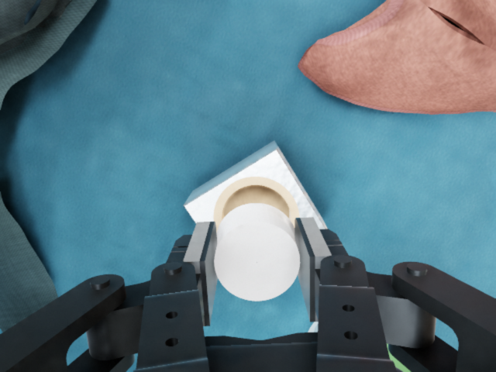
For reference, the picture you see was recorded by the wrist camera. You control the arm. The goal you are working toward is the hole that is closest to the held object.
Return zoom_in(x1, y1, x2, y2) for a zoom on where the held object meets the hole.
zoom_in(170, 130, 350, 310)
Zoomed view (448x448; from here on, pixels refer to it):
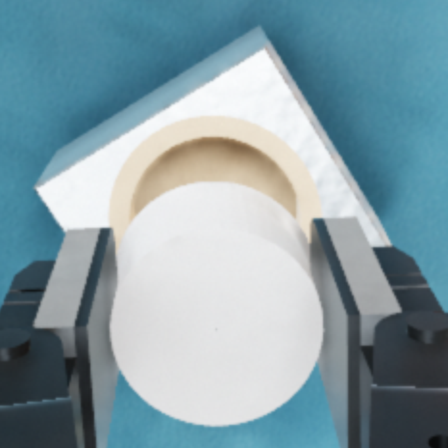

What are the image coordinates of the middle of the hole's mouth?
x=215, y=221

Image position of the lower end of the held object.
x=215, y=280

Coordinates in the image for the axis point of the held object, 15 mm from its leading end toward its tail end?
x=216, y=319

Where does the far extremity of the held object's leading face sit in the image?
x=213, y=375

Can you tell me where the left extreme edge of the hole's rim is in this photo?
x=127, y=219

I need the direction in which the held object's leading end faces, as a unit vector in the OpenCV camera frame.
[0.01, -0.24, 0.97]

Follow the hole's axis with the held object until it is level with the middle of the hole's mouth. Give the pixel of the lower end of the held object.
x=216, y=212

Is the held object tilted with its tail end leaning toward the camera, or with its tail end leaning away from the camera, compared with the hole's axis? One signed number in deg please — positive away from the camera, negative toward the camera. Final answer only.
0

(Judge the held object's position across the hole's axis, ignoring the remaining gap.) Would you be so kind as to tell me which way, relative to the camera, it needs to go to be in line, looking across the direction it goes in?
Away from the camera

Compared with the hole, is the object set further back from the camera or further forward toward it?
Further forward
